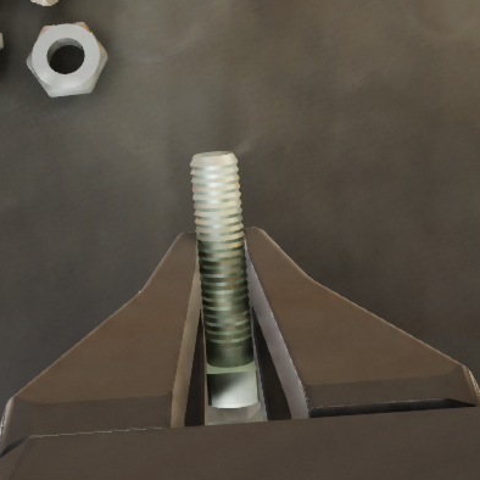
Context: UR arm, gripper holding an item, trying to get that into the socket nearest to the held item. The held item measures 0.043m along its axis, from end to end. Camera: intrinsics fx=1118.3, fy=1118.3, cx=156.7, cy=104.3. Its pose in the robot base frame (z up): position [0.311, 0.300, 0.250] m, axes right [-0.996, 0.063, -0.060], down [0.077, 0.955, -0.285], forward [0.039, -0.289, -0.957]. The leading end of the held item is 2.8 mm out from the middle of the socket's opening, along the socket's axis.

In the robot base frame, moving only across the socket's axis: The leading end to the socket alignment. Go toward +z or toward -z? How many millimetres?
-z, 3.2 mm
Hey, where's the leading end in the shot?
[233, 395]
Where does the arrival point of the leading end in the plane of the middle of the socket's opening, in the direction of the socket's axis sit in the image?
[234, 409]
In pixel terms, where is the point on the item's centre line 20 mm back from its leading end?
[224, 284]
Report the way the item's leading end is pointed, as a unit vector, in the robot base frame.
[-0.01, 0.93, -0.36]
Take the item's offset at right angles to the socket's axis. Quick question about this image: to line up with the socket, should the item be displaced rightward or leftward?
It should be displaced leftward.
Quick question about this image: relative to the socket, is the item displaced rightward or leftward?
It's displaced rightward.
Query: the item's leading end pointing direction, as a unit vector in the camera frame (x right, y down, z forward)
[0.09, 0.99, 0.07]
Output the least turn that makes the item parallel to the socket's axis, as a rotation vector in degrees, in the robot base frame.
[-8, 0, 0]
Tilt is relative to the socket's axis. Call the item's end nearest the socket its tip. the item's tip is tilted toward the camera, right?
yes
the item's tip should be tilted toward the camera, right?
no
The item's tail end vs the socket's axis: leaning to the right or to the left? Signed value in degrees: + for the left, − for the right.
1
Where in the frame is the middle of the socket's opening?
[222, 400]
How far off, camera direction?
3.6 mm too close to the camera.
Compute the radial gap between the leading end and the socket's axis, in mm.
4.1 mm
